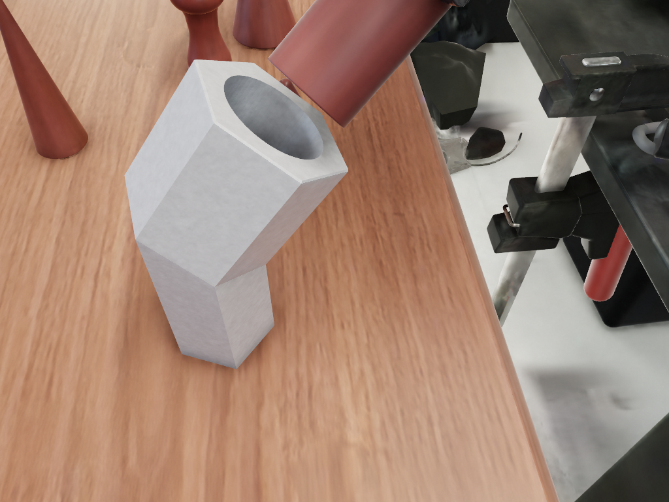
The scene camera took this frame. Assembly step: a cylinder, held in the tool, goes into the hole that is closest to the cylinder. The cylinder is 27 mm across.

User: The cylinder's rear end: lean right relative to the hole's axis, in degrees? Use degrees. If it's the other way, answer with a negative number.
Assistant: 3.4
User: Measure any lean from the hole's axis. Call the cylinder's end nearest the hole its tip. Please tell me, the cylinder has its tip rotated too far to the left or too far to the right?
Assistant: Too far to the left.
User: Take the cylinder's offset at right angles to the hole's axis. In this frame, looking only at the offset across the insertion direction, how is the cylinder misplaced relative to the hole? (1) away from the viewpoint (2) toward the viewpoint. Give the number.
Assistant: 2
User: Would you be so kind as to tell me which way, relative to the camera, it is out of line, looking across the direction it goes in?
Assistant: Toward the camera
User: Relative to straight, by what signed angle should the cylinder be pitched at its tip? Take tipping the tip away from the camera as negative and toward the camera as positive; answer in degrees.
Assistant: -20.8°
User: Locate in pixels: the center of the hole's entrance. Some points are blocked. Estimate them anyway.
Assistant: (275, 116)
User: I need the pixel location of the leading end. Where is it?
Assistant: (306, 94)
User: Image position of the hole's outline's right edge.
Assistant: (322, 153)
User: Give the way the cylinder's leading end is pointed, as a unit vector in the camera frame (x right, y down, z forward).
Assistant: [-0.66, 0.73, 0.17]
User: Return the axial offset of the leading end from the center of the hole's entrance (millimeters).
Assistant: 11
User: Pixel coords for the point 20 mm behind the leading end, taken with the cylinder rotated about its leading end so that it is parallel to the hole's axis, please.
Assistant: (352, 33)
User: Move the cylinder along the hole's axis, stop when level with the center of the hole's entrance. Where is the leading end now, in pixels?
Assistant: (282, 126)
